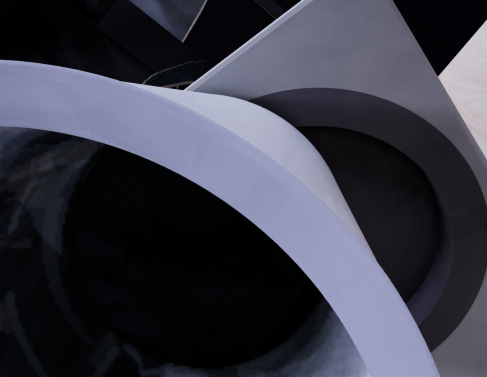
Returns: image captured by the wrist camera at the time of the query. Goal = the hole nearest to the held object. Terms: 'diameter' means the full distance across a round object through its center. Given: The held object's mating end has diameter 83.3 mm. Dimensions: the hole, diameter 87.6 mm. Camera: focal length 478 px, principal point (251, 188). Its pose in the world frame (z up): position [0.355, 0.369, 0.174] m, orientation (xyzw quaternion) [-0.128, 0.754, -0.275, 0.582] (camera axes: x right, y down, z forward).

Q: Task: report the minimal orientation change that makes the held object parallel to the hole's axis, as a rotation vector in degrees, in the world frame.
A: [-5, -7, -8]

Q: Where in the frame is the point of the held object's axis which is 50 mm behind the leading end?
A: (152, 310)

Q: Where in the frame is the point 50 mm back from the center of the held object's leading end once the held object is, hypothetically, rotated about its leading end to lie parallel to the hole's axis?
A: (163, 357)

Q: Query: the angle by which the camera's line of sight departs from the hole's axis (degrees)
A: 30°

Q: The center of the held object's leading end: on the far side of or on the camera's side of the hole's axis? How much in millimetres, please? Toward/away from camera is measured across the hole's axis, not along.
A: camera's side, 9.5 mm

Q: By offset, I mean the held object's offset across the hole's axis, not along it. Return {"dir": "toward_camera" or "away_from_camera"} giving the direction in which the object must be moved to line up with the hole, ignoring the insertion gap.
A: {"dir": "away_from_camera"}

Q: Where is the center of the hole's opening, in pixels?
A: (311, 259)

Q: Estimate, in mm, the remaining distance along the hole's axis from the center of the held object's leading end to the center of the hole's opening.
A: 10.7 mm

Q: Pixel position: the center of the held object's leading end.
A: (203, 238)

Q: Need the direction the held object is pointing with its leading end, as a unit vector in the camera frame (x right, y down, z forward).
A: [0.10, -0.18, 0.98]

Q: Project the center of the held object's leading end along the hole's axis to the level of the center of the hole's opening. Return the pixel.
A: (209, 222)

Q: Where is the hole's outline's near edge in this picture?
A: (331, 126)

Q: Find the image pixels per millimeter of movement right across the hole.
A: 3.1

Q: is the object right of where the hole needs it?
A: no

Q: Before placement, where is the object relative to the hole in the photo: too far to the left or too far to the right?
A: It's too far to the left.

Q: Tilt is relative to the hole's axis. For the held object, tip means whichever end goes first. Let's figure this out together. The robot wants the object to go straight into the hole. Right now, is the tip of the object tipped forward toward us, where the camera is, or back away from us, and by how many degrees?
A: Back away from us, 12 degrees.

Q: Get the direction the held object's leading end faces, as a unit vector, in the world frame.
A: [0.88, -0.45, -0.15]
